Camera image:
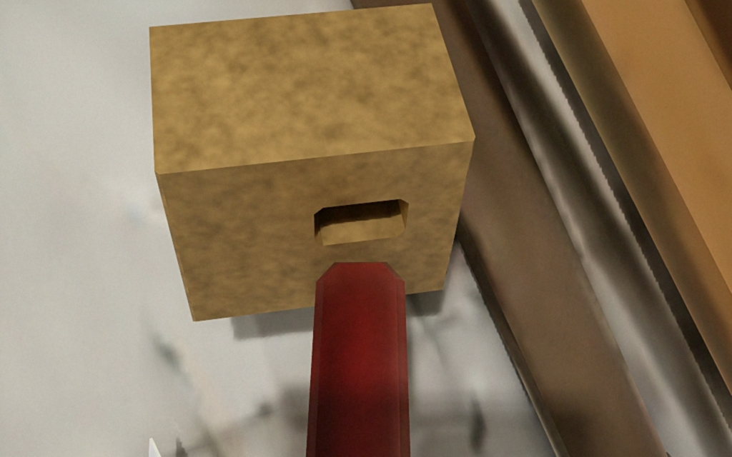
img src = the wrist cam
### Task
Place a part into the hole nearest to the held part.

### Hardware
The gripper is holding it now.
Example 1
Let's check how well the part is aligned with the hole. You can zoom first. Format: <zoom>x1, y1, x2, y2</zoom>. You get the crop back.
<zoom>260, 37, 680, 457</zoom>
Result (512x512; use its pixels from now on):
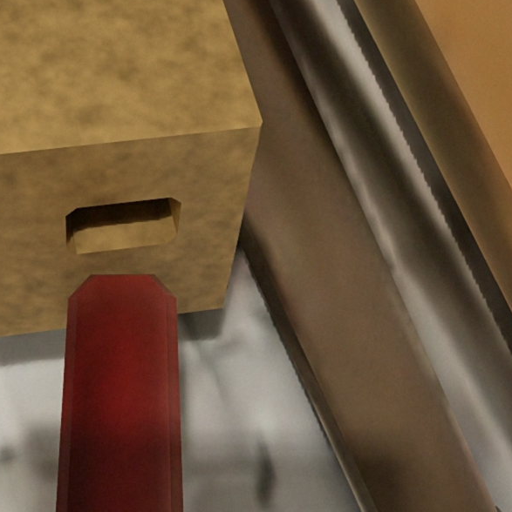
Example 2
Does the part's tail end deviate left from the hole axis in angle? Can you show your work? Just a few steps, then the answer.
Leading end at [123, 290]
30 mm back along its center line: [120, 419]
If it were straight, that would be at [150, 427]
The difference has a component of 28.0 px left
At about 5.54 px/mm, that's 28.0 / 5.54 = 5.1 mm
Its tail end leans asin(5.1 / 30) = 10° that way, so its leading end points right
Answer: yes
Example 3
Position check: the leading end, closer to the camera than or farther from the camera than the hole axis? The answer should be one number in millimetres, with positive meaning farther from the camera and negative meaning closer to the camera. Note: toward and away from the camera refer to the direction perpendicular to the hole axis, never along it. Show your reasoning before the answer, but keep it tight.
Leading end at [123, 290], hole at [123, 226]
Gap along the axis ≈ 5.6 mm
Pushed straight in, it lands at [118, 267]
Its miss has a component of 39.4 px farther from the camera
Scale that way ≈ 2.86 px/mm
Offset = 39.4 / 2.86 = 13.8 mm
Answer: 13.8
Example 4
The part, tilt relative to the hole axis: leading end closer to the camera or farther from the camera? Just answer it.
farther
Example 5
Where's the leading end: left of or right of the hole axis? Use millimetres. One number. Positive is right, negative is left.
-2.4
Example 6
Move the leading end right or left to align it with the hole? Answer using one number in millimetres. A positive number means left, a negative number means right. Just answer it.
-2.4
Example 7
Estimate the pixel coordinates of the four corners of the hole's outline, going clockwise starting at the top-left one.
[65, 209], [182, 195], [176, 242], [66, 255]
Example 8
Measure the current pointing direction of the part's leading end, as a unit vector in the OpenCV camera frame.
[0.01, -0.73, 0.68]
